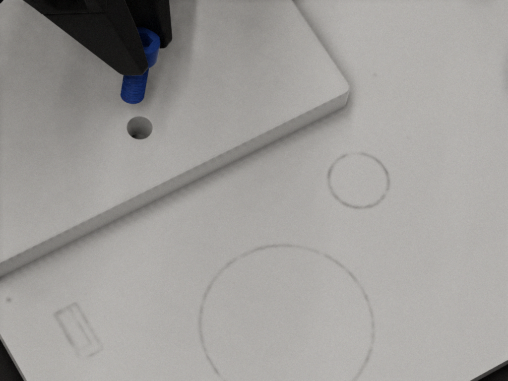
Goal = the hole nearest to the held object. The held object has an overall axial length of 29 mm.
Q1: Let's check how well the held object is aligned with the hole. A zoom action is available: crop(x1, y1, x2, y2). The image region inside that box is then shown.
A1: crop(80, 40, 190, 150)
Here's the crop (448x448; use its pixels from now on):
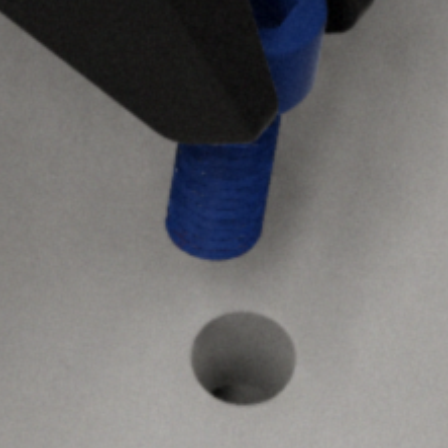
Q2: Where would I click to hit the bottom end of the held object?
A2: (213, 228)
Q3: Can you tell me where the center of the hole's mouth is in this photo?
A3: (243, 357)
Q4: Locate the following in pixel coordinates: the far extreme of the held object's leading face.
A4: (214, 193)
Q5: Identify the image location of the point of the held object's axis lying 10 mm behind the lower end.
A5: (226, 149)
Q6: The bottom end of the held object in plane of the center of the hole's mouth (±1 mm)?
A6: no
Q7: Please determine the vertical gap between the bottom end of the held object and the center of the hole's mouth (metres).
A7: 0.0099 m
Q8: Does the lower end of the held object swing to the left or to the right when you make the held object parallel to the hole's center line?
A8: right
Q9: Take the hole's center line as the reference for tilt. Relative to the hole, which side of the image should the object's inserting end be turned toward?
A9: Right
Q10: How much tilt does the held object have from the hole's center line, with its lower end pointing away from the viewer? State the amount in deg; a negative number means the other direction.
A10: -15
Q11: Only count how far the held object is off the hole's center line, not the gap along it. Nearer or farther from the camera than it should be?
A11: farther
